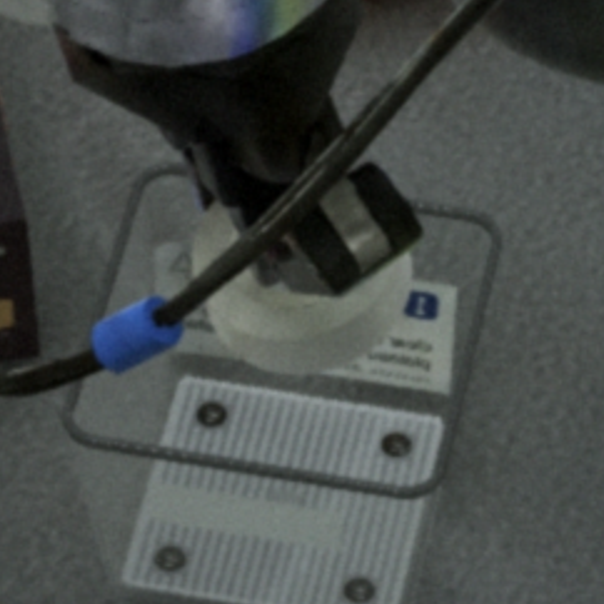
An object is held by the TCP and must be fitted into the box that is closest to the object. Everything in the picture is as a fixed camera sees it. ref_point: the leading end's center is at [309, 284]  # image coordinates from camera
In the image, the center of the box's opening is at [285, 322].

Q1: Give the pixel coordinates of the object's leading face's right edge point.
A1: [412, 275]
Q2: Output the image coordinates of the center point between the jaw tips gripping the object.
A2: [264, 223]
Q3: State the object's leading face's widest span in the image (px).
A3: 209
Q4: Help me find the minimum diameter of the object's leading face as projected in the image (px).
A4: 176
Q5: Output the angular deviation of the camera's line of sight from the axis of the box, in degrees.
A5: 41
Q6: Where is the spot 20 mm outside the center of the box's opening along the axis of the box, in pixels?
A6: [285, 271]
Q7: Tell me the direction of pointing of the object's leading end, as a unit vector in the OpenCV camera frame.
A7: [0.18, 0.48, 0.86]
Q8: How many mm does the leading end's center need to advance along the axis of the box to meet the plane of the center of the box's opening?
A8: 8.4 mm
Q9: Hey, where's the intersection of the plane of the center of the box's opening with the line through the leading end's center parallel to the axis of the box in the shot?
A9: [309, 305]
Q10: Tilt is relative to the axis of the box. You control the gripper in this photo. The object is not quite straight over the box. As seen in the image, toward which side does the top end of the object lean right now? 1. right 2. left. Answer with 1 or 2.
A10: 2
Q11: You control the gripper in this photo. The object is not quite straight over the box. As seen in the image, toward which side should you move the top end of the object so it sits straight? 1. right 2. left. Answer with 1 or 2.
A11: 1
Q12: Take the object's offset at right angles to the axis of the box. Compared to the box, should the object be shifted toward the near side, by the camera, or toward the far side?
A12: Toward the near side, 5.8 mm.
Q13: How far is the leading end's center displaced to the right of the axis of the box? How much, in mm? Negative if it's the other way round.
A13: 6.1
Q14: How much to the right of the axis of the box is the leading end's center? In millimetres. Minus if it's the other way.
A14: 6.1
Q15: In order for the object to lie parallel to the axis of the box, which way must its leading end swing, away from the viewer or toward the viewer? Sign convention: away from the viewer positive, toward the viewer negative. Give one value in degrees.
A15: -11
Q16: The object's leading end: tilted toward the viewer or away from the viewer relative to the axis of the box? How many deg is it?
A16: 11° away
